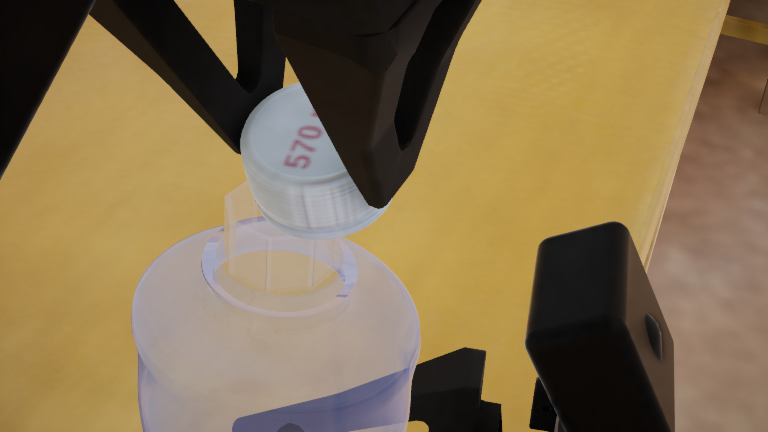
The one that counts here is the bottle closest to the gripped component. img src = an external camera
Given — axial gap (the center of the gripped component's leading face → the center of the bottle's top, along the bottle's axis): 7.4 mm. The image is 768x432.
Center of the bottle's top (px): (283, 205)
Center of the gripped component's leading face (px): (325, 186)
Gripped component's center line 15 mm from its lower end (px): (317, 140)
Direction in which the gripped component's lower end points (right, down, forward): [0.09, 0.64, 0.77]
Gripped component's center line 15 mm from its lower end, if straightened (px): (329, 129)
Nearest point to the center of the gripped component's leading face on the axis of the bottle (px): (284, 178)
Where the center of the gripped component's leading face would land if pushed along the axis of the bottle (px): (324, 212)
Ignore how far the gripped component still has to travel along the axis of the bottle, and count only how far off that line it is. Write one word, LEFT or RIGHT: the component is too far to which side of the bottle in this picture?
RIGHT
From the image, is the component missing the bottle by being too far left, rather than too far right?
No
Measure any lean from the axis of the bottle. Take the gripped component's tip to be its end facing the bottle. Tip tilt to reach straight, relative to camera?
15° toward the camera.
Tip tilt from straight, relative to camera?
15° away from the camera.
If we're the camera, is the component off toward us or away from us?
toward us
